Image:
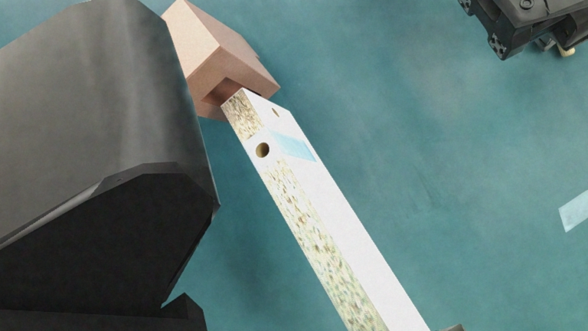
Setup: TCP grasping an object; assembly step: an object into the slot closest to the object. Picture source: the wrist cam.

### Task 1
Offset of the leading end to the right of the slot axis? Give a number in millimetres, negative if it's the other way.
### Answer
6.5

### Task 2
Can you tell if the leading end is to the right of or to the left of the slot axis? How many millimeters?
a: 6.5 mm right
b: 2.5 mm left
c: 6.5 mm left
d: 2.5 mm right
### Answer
a
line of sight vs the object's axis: 62°

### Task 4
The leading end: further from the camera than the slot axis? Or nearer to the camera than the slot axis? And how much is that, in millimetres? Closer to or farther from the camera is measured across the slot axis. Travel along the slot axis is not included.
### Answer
2.8 mm further
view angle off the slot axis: 69°
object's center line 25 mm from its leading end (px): [279, 143]
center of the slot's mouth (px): [234, 97]
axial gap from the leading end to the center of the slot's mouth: 12.8 mm
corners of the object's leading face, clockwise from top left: [220, 106], [242, 87], [288, 110], [270, 125]

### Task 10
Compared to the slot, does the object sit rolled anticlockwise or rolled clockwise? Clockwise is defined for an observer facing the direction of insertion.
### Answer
anticlockwise

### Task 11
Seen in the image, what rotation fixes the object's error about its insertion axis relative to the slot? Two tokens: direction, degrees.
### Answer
clockwise 6

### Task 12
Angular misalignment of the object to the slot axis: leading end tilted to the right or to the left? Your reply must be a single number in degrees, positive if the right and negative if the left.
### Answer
7

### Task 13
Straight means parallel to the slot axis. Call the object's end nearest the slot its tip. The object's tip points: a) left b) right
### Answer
b
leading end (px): [258, 108]
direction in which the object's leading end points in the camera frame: [-0.50, -0.81, 0.31]

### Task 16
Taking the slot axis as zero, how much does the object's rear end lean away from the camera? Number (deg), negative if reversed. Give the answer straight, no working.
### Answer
-11

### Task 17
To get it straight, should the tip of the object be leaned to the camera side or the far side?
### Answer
Lean it 11° to the camera side.
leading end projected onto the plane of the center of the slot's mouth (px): [244, 92]
